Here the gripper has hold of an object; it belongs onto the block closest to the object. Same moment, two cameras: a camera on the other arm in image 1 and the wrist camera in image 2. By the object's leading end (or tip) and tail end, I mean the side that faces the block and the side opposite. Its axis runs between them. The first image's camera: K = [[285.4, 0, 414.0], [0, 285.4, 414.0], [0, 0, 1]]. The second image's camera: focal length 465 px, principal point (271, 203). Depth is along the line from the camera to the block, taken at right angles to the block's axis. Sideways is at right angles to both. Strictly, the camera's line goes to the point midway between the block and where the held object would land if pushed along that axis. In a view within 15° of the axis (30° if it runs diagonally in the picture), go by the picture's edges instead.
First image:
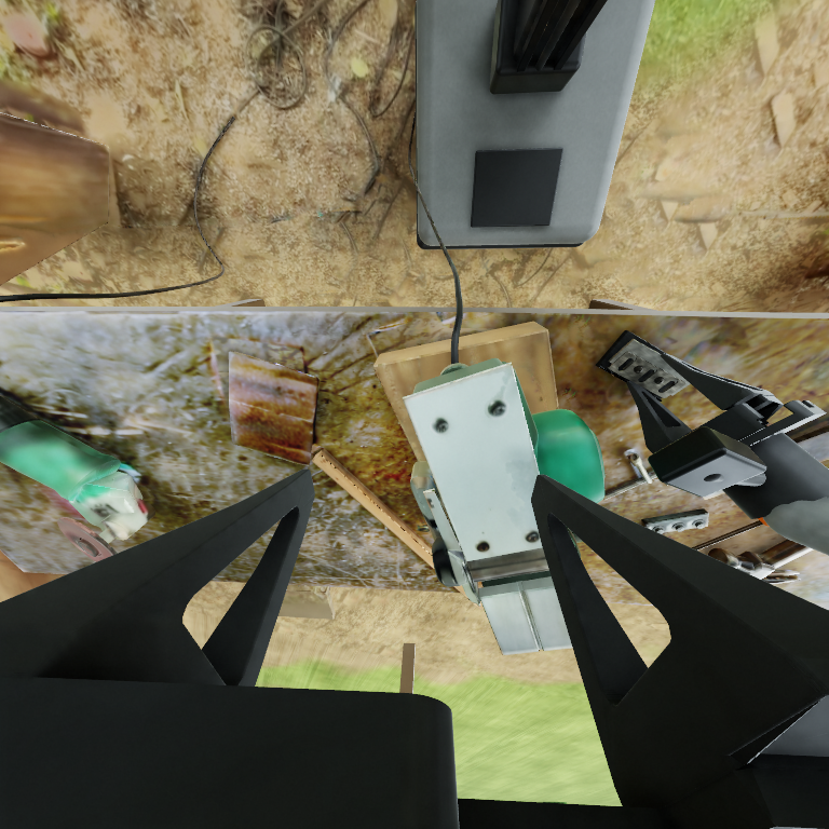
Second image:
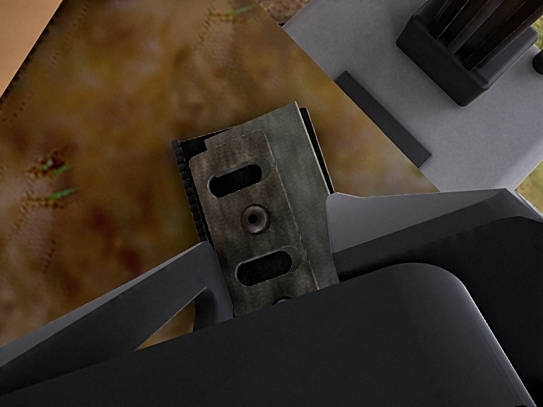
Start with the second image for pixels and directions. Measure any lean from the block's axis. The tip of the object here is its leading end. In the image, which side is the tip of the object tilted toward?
Right
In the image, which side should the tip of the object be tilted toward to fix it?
Left
